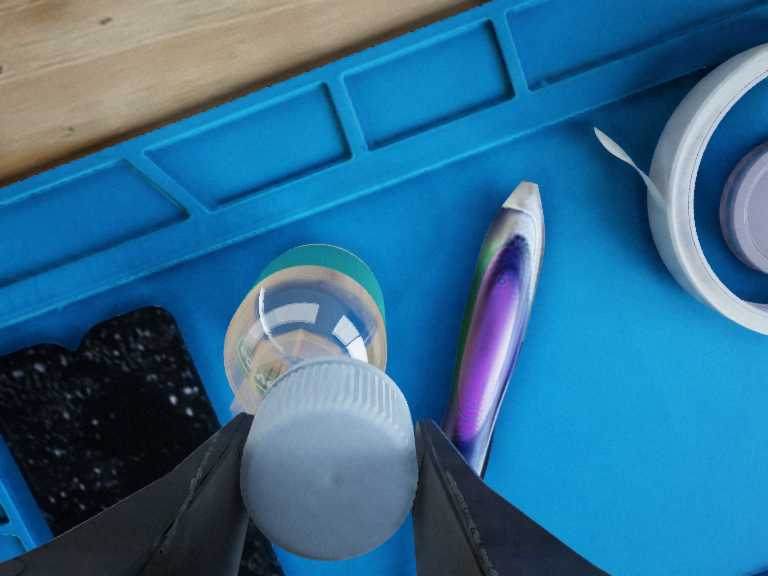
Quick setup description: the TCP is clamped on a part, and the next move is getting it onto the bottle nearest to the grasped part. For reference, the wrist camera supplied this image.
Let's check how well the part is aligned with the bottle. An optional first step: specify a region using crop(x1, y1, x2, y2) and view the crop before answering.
crop(190, 240, 500, 550)
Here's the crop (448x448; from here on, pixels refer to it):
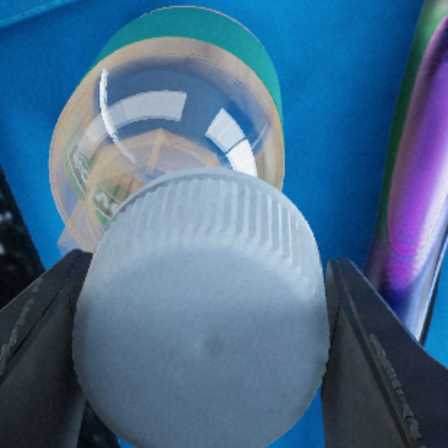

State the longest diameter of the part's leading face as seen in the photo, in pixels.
227 px

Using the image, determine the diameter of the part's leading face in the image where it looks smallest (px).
210 px

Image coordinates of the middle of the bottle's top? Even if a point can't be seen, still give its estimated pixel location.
(145, 248)

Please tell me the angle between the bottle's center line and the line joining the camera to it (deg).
23°

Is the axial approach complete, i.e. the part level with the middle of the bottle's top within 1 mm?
no

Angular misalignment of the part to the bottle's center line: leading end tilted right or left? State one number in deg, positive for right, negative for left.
0

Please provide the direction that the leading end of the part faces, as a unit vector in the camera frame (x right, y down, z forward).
[-0.02, -0.22, 0.98]

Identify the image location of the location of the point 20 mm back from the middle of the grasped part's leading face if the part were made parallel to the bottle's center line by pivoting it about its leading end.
(200, 341)

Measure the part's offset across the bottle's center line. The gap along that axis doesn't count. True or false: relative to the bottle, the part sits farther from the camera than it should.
False

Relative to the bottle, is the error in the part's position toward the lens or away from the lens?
Toward the lens

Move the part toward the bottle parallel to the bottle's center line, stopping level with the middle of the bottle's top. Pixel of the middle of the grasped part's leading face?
(212, 239)

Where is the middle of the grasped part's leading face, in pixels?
(208, 274)

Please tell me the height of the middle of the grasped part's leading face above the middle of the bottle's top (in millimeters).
12.9 mm
